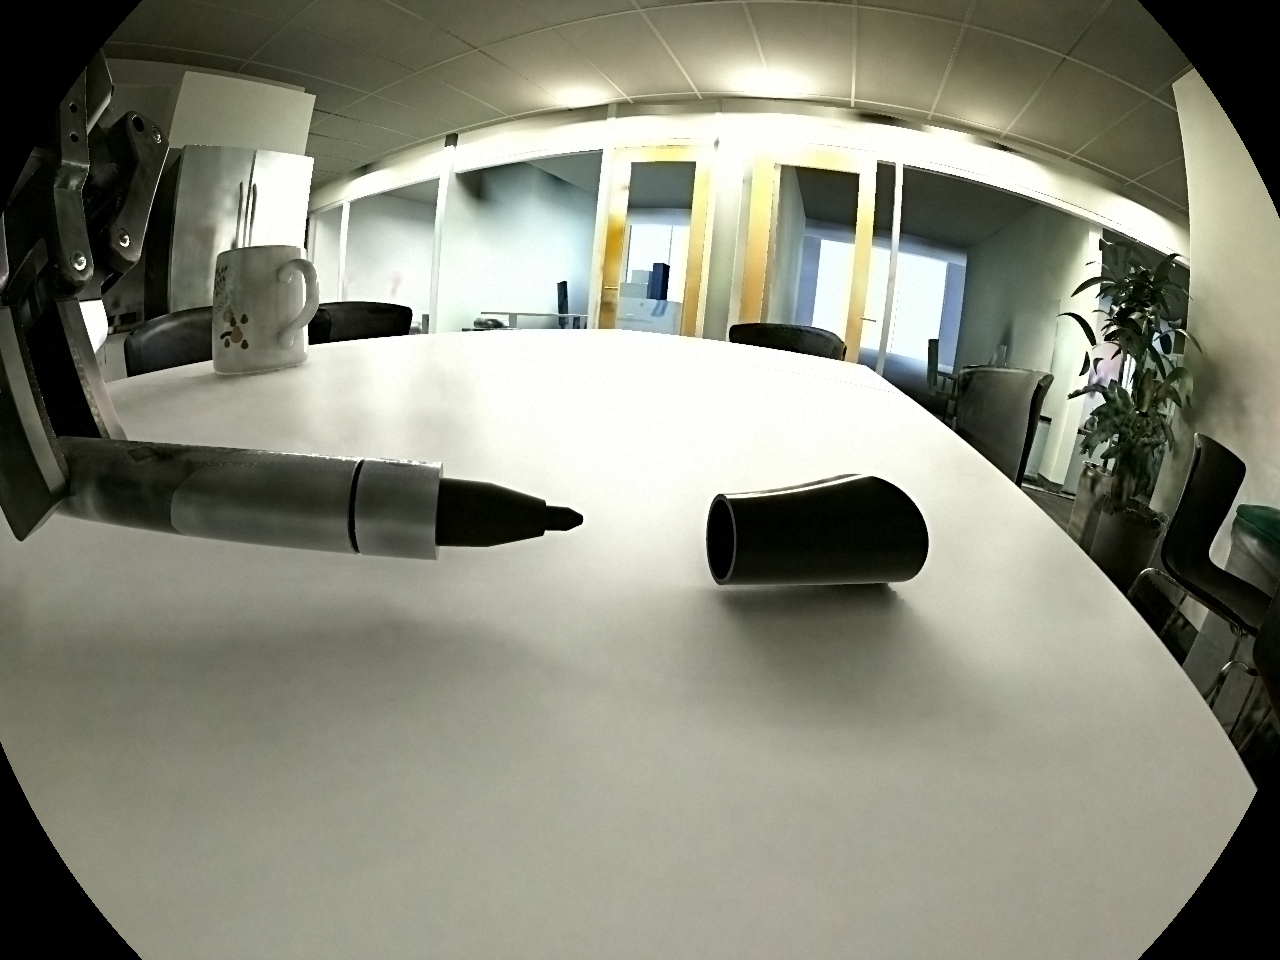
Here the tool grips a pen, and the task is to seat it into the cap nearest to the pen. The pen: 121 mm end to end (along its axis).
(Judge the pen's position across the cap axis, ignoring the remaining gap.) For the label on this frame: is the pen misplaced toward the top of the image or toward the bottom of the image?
Top

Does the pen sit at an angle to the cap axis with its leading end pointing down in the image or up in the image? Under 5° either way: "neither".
neither

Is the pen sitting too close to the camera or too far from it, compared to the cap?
Too far

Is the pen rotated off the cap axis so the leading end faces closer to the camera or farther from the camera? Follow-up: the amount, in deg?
Farther, 11°

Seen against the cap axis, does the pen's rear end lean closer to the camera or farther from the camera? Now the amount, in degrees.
Closer, 11°
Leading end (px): [583, 519]
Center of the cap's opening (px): [720, 539]
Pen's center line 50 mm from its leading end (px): [287, 499]
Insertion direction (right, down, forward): [0.99, 0.02, 0.16]
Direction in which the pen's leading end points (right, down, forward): [0.94, 0.07, 0.34]
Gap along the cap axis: 22.9 mm
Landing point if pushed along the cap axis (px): [715, 520]
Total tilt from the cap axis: 11°
